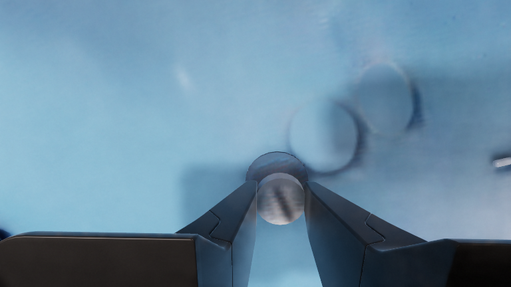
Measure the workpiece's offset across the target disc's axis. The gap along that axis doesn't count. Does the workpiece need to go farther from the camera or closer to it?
Farther from the camera, by 1.8 mm.
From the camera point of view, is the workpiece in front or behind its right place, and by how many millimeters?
In front, 1.8 mm
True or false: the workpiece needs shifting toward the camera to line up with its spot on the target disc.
False
